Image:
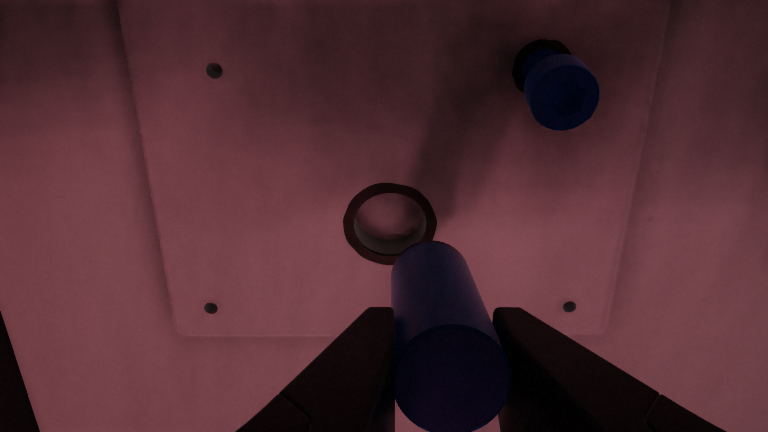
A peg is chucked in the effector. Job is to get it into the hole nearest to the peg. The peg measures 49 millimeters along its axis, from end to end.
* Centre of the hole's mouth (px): (390, 225)
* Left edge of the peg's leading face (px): (390, 281)
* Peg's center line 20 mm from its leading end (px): (436, 309)
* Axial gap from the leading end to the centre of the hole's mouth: 24.1 mm
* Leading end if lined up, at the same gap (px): (392, 283)
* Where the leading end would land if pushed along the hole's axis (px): (423, 220)
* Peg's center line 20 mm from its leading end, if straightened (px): (437, 340)

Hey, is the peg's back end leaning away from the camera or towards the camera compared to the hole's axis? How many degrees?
18° towards

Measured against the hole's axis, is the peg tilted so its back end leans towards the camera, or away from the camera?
Towards
